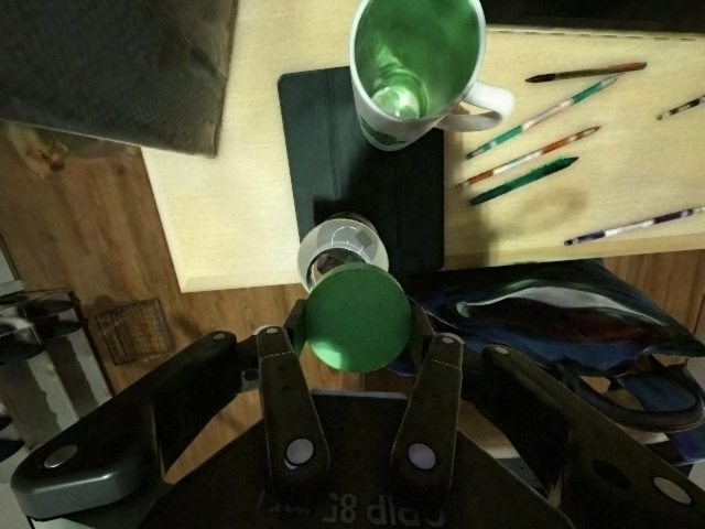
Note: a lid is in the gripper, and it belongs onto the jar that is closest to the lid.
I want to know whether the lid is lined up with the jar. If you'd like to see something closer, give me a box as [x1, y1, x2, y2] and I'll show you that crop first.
[270, 220, 440, 390]
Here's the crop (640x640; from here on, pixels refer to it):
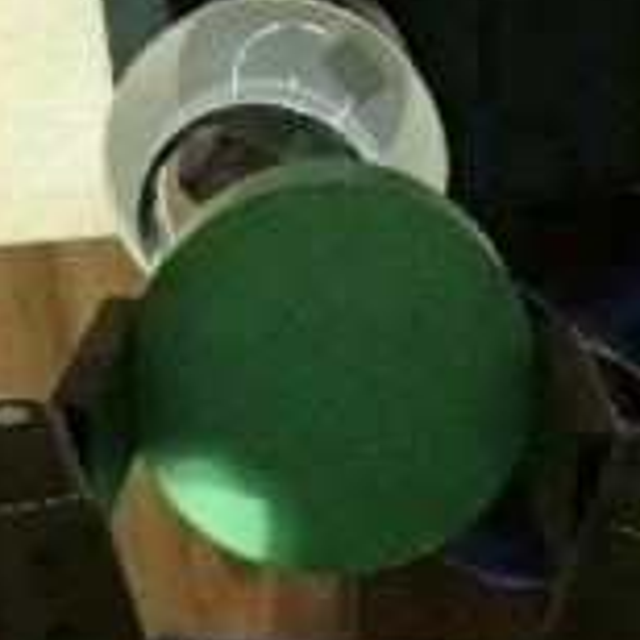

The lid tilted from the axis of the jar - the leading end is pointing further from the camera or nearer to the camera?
Further

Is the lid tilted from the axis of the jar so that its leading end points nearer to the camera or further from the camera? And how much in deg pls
Further, 5 deg

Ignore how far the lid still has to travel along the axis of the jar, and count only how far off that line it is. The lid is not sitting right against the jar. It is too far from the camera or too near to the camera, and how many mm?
Too far from the camera, by 6.1 mm.

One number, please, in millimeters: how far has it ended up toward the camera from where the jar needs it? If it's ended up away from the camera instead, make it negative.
-6.1 mm

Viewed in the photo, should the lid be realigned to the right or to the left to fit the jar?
Left

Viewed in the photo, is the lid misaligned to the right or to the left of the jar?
Right
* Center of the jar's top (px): (260, 222)
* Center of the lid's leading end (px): (329, 342)
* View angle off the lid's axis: 20 deg
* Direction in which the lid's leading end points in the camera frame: [0.01, -0.16, 0.99]

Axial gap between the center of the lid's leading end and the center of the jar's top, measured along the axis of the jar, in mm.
Can't tell exactly from this far: about 29 to 49 mm. A closer look would settle it.
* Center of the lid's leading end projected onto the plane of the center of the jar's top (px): (331, 261)
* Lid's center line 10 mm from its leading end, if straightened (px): (329, 371)
